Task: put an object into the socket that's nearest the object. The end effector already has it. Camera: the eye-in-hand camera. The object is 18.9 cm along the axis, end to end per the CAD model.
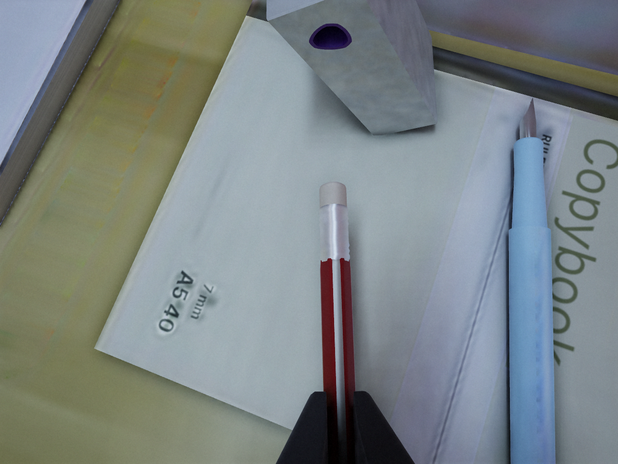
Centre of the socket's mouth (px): [330, 38]
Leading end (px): [332, 184]
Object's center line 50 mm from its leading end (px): [339, 397]
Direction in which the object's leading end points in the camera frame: [-0.02, -0.98, 0.20]
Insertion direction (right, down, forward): [-0.01, -0.98, 0.22]
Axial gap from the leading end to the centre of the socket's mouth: 34.7 mm
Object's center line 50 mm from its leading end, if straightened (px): [336, 397]
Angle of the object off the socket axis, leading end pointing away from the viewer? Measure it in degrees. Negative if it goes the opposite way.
-1
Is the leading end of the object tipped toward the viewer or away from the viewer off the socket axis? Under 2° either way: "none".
none
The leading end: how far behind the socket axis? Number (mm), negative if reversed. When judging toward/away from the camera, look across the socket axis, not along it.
8.9
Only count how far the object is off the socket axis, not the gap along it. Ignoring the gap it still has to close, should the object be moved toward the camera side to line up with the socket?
Yes
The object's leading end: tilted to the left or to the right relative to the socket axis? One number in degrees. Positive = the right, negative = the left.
-1
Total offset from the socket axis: 8.9 mm
